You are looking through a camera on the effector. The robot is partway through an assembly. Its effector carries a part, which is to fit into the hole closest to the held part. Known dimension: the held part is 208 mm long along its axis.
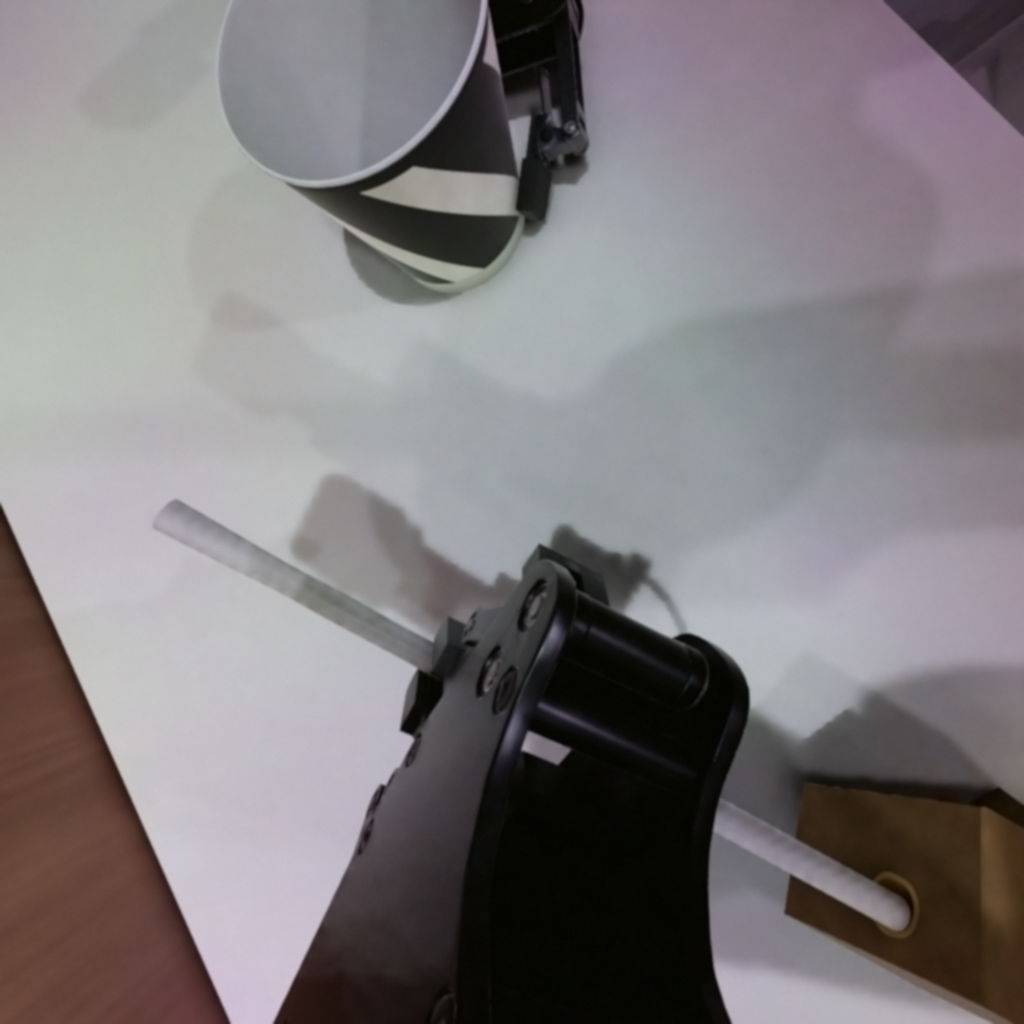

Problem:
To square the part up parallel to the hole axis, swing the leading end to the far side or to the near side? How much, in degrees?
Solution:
0 degrees
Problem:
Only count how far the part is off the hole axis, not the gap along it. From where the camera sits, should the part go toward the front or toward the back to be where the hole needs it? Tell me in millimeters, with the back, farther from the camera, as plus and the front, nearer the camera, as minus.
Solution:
+1.8 mm
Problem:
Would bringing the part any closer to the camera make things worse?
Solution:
Yes
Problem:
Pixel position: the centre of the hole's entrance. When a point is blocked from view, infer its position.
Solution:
(892, 903)
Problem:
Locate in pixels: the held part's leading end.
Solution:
(896, 912)
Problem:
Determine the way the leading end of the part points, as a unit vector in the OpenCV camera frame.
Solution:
[0.88, 0.48, 0.01]
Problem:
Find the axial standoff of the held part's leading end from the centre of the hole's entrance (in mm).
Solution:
0.5
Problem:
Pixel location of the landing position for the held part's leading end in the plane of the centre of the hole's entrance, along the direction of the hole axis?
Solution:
(897, 913)
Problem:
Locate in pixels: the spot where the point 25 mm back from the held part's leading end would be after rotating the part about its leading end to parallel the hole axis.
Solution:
(809, 865)
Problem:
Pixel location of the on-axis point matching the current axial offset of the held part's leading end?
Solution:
(891, 902)
